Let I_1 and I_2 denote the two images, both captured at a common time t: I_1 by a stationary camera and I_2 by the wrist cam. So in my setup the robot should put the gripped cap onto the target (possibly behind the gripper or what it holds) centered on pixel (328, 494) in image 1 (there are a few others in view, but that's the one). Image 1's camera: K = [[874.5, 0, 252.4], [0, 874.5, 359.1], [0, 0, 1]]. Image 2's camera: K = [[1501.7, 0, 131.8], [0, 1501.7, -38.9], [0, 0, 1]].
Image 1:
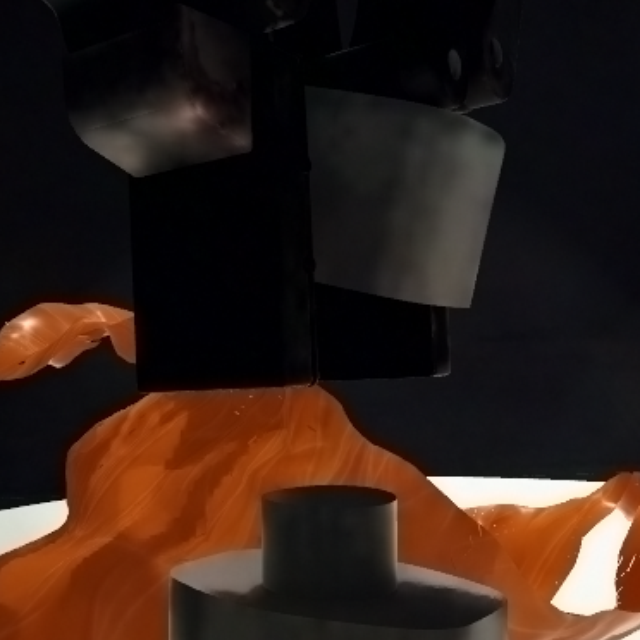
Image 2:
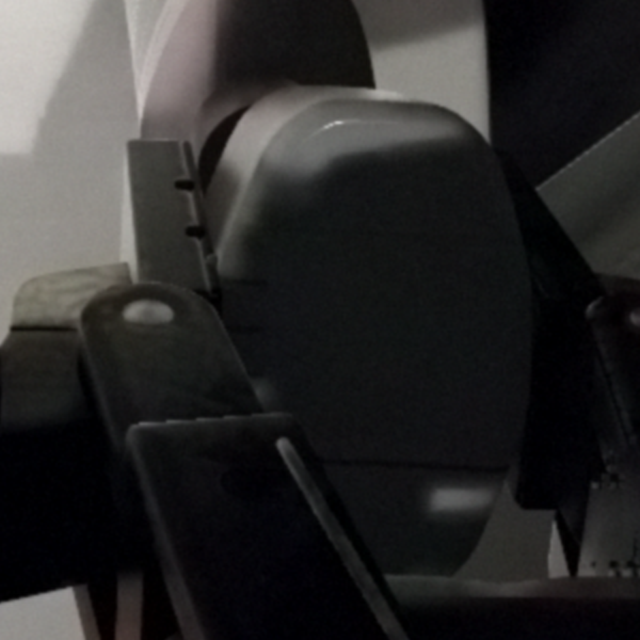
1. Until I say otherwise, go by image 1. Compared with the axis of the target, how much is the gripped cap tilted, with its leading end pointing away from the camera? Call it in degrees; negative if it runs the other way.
8
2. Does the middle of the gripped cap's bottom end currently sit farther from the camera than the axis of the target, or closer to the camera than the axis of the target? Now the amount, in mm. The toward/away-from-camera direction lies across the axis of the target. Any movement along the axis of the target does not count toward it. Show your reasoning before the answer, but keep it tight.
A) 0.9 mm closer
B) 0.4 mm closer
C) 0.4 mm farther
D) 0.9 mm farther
Image 1: leading end at (297, 272), target at (328, 494)
Image 2: leading end at (330, 302), target at (270, 171)
Let g be the gap along the axis, d the offset away from image 1's camera, and s the offset to the right in image 1
s ≈ -4.3 mm
In image 1 it looks 28.9 mm out along the axis: 0.99 g + 0.15 d = 28.9
In image 2 it looks 1.7 mm across the axis (right is positive): -0.98 d - 0.2 s = 1.7
Solving: g = 29.3 mm, d = -0.9 mm
=> A
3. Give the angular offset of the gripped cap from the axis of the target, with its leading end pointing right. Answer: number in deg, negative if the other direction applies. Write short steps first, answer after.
Leading end at (297, 272)
20 mm back along its center line: (326, 119)
If it were straight, that would be at (297, 121)
The difference has a component of 29.2 px right
At about 7.69 px/mm, that's 29.2 / 7.69 = 3.8 mm
Its back end leans asin(3.8 / 20) = 11° that way, so its leading end points left
=> -11
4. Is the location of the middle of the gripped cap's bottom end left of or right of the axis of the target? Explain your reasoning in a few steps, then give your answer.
Leading end at (297, 272), target at (328, 494)
Gap along the axis ≈ 29.4 mm
Pushed straight on, it lands at (296, 495)
Its miss has a component of 32.4 px left
Scale that way ≈ 7.56 px/mm
Offset = 32.4 / 7.56 = 4.3 mm
=> left
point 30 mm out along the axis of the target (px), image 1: (329, 268)
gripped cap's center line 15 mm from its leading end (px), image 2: (360, 336)
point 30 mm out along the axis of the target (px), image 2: (304, 275)
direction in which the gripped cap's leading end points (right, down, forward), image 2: [-0.06, 0.01, 1.00]
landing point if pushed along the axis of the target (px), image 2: (292, 196)
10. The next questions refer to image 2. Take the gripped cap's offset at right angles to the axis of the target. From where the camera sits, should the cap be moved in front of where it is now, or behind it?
in front
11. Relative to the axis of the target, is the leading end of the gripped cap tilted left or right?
left
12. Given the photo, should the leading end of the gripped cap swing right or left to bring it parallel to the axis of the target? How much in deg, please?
6° right
